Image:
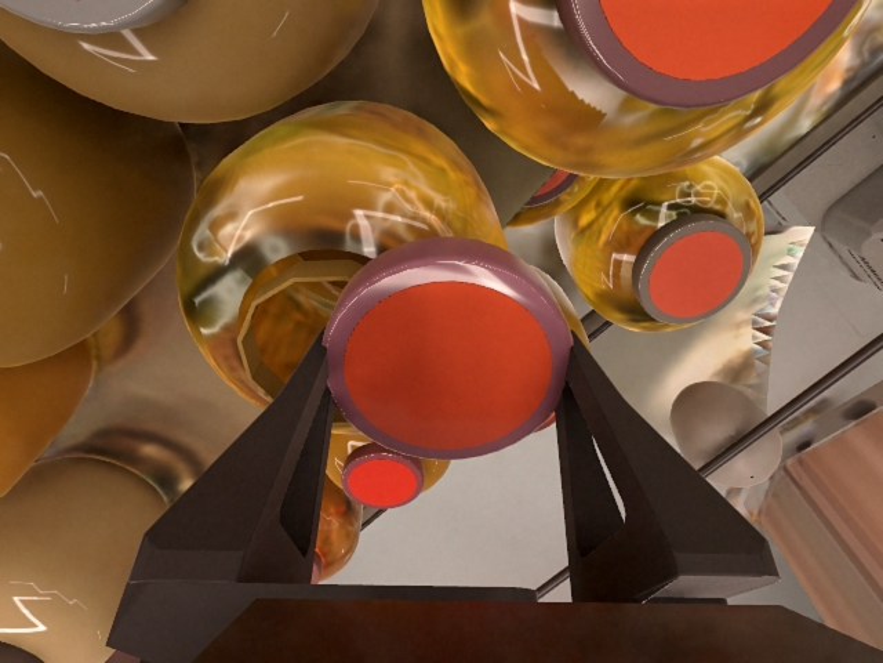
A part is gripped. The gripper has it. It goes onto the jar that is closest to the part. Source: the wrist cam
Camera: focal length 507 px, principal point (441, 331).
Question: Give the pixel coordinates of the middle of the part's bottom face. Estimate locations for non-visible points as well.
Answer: (446, 345)
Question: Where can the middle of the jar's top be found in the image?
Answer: (333, 358)
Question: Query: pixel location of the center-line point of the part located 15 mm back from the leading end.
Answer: (448, 374)
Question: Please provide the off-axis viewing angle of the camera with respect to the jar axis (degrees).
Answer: 37 degrees
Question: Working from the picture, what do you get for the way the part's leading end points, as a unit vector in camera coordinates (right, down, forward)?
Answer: [-0.02, -0.53, 0.85]
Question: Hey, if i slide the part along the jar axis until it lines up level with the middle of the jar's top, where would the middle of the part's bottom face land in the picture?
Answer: (446, 332)
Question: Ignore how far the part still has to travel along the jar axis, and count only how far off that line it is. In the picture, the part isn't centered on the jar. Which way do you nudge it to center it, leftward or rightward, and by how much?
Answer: Leftward, 35.8 mm
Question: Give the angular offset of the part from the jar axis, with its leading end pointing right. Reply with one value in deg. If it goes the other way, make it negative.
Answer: 0
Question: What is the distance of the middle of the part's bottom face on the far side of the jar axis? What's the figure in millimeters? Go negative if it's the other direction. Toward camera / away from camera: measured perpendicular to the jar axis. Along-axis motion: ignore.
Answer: -15.8
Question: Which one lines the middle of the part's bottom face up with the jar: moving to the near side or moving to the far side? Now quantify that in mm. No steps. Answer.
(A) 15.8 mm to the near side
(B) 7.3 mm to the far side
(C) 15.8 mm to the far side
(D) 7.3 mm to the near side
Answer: C
